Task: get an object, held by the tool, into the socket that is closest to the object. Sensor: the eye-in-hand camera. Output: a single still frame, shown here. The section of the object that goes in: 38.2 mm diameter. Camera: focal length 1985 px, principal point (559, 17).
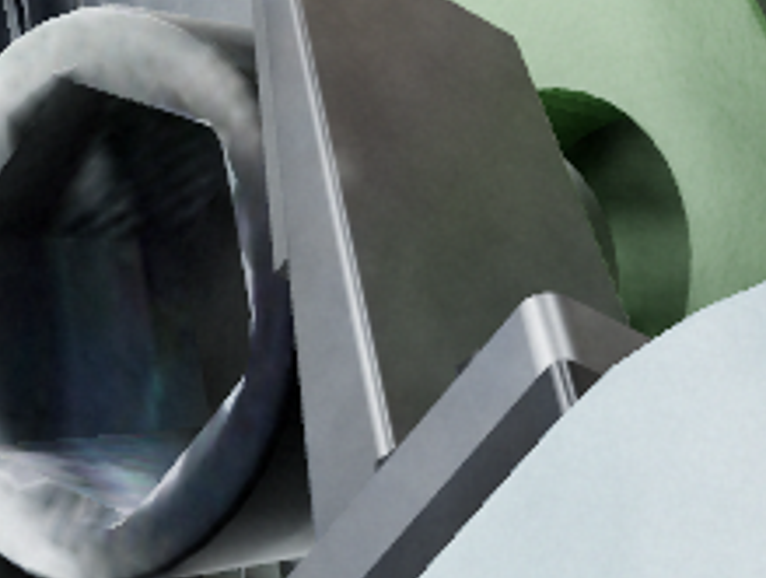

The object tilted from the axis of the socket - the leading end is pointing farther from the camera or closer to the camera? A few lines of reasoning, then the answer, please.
If it were straight, the object would be seen about 38° from end-on
It's seen about 35° from end-on
Its back end leans 38 - 35 = 3° closer to the camera, so its leading end points farther from the camera
Answer: farther

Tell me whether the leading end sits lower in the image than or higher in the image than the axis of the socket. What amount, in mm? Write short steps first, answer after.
Leading end at (486, 290), socket at (537, 268)
Gap along the axis ≈ 2.3 mm
Pushed straight in, it lands at (498, 291)
Its miss has a component of 27.9 px down in the image
Scale that way ≈ 8.5 px/mm
Offset = 27.9 / 8.5 = 3.3 mm
Answer: 3.3 mm lower

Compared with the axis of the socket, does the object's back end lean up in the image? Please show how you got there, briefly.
Leading end at (486, 290)
50 mm back along its center line: (190, 291)
If it were straight, that would be at (172, 255)
The difference has a component of 33.7 px down in the image
At about 10.31 px/mm, that's 33.7 / 10.31 = 3.3 mm
Its back end leans asin(3.3 / 50) = 4° that way, so its leading end points up in the image
Answer: no

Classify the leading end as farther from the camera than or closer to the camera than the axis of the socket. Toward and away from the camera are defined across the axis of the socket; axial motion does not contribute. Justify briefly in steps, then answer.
Leading end at (486, 290), socket at (537, 268)
Gap along the axis ≈ 2.3 mm
Pushed straight in, it lands at (498, 291)
Its miss has a component of 36.5 px farther from the camera
Scale that way ≈ 6.67 px/mm
Offset = 36.5 / 6.67 = 5.5 mm
Answer: farther
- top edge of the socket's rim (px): (559, 87)
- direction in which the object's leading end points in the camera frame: [0.55, 0.11, 0.83]
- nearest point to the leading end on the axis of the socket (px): (525, 266)
